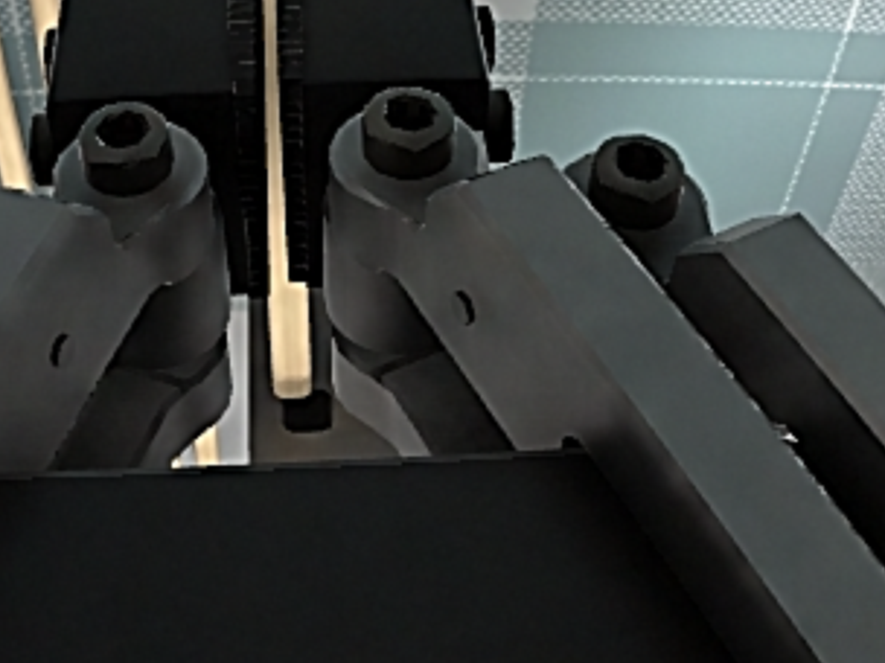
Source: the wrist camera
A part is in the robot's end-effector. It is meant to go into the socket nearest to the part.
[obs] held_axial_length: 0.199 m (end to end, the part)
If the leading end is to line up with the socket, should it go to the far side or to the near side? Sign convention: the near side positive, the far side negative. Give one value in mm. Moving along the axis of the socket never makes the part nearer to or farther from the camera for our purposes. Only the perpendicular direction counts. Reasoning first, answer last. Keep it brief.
Leading end at (292, 385), socket at (307, 410)
Gap along the axis ≈ 1.8 mm
Pushed straight in, it lands at (292, 392)
Its miss has a component of 17.7 px to the far side
Scale that way ≈ 5.38 px/mm
Offset = 17.7 / 5.38 = 3.3 mm
So: 3.3
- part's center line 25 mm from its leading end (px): (286, 269)
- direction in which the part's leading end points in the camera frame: [0.02, 0.66, 0.75]
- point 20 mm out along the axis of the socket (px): (307, 327)
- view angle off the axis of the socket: 35 degrees
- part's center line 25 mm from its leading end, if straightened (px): (290, 277)
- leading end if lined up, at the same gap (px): (307, 403)
